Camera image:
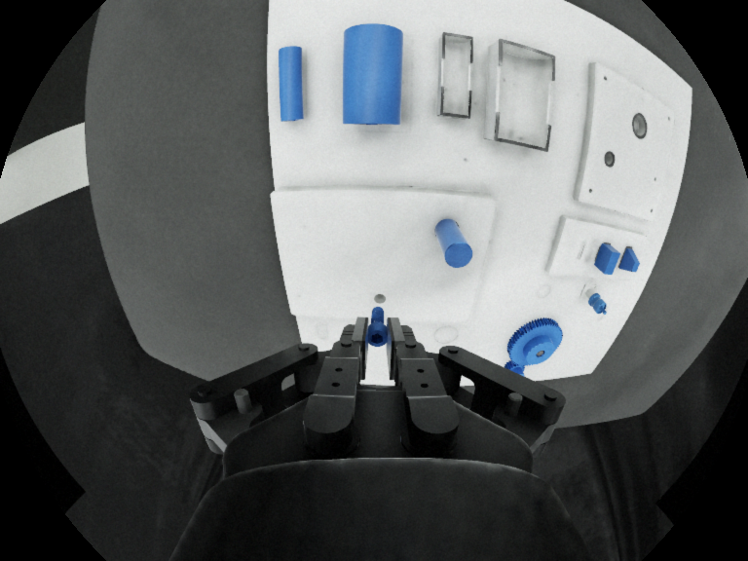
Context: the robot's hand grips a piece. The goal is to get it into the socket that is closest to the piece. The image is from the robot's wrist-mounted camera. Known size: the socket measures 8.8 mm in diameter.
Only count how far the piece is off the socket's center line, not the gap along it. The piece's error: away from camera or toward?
Toward the camera.
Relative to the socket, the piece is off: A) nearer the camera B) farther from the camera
A
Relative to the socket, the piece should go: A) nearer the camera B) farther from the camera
B
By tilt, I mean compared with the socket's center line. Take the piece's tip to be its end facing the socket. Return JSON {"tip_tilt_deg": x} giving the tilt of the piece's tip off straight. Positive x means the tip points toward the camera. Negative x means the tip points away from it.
{"tip_tilt_deg": -6}
